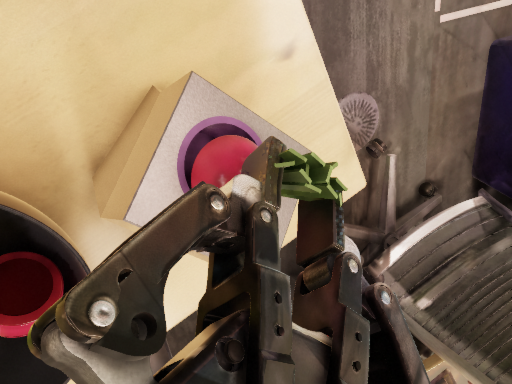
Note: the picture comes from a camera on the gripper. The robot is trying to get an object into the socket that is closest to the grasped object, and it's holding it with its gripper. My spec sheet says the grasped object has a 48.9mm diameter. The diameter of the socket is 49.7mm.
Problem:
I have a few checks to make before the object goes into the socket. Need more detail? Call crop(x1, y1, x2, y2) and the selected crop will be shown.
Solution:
crop(100, 40, 370, 310)
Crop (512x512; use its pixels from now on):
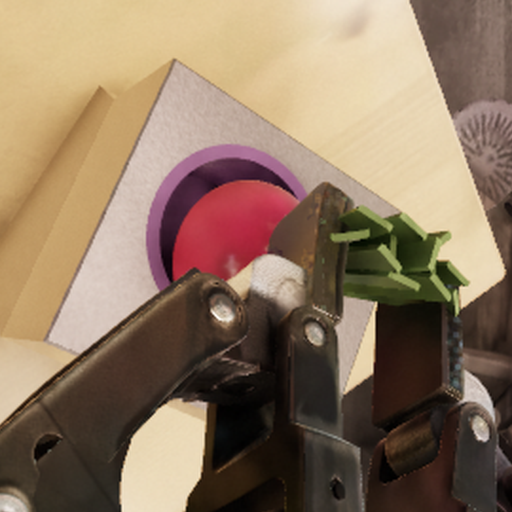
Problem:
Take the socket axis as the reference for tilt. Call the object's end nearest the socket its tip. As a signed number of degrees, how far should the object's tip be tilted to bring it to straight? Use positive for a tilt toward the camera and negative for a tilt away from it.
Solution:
+2°
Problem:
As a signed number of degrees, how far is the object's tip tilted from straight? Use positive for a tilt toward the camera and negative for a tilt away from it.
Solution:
-2°
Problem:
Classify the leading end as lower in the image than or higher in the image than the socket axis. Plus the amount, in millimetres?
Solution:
Lower, 7.1 mm
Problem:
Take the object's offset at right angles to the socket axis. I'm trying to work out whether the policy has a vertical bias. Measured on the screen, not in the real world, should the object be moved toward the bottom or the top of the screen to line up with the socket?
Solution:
Top
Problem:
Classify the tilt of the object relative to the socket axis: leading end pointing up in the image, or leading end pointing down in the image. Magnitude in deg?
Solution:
Up, 1°
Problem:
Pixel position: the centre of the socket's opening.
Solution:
(239, 243)
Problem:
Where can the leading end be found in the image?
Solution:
(251, 266)
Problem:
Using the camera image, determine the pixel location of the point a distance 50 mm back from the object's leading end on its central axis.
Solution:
(352, 258)
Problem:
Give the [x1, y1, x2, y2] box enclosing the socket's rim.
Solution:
[160, 157, 310, 327]
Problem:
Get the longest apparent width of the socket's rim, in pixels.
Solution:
171 px
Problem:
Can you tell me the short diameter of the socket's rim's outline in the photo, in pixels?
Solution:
149 px
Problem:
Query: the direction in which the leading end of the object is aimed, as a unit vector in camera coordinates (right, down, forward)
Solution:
[-0.51, 0.01, 0.86]
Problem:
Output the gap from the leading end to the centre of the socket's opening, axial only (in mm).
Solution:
5.3 mm
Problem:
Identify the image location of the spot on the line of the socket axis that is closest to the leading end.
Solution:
(248, 241)
